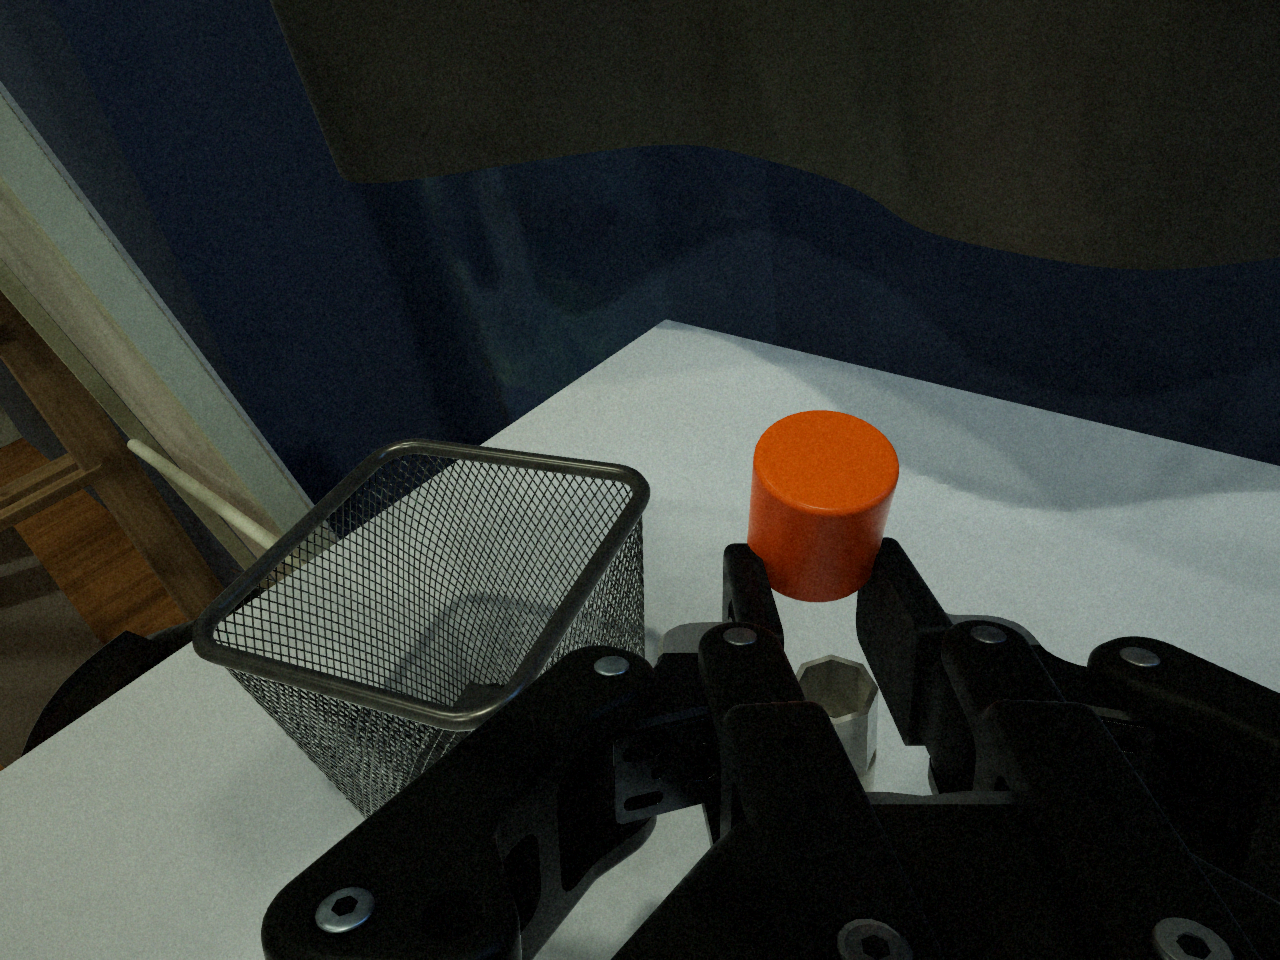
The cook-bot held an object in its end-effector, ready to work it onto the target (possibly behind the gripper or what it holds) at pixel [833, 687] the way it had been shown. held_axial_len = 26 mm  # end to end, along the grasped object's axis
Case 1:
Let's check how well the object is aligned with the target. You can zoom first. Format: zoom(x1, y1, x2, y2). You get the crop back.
zoom(650, 340, 1090, 780)
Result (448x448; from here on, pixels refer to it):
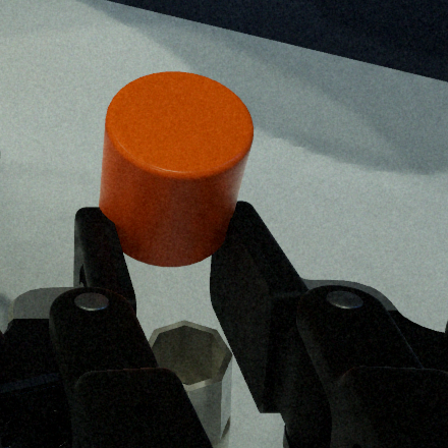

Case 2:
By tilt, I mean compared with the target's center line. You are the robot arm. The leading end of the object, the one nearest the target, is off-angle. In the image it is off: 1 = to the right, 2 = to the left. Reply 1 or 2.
2

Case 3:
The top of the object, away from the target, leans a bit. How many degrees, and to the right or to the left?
7° to the right

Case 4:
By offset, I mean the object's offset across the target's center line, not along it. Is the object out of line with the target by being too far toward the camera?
Yes

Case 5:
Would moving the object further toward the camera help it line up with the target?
No

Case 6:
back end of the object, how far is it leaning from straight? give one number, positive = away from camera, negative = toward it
-10°
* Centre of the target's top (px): [187, 354]
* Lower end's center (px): [163, 215]
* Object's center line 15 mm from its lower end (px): [172, 163]
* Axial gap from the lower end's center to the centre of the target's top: 42 mm
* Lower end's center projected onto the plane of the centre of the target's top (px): [169, 360]
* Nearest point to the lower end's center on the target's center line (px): [184, 208]
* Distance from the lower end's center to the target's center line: 4 mm
